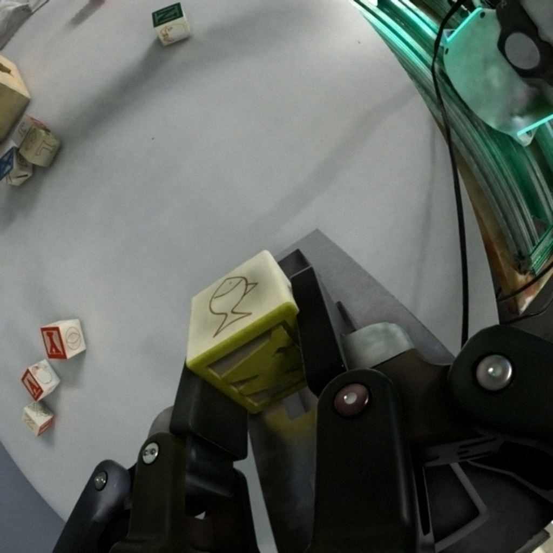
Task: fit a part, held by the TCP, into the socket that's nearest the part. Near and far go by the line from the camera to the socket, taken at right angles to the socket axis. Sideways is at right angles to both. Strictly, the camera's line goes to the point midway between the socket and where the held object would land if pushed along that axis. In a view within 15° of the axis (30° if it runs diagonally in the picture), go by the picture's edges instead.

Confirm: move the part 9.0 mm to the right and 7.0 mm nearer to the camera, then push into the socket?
Yes. It's already straight, so go ahead.
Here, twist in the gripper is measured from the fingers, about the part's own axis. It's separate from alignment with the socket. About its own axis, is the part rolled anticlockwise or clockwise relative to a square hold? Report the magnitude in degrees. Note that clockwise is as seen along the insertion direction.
8 degrees anticlockwise
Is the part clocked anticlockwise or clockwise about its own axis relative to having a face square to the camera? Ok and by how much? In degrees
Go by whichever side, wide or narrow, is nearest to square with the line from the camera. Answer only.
18 degrees clockwise
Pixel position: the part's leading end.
(283,358)
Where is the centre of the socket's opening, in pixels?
(318,355)
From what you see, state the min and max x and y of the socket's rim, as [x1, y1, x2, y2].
[266, 300, 387, 421]
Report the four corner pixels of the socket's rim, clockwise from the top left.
(266,347), (339,300), (387,362), (289,421)
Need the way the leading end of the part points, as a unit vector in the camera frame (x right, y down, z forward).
[0.50, 0.71, 0.50]
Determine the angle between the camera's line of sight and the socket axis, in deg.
41
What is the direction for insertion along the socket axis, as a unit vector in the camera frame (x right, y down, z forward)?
[0.51, 0.70, 0.51]
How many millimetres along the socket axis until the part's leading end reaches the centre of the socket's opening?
2.0 mm
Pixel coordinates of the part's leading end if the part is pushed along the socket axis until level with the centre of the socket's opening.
(286,361)
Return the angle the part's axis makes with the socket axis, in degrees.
1
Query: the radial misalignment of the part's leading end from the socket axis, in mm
11.5
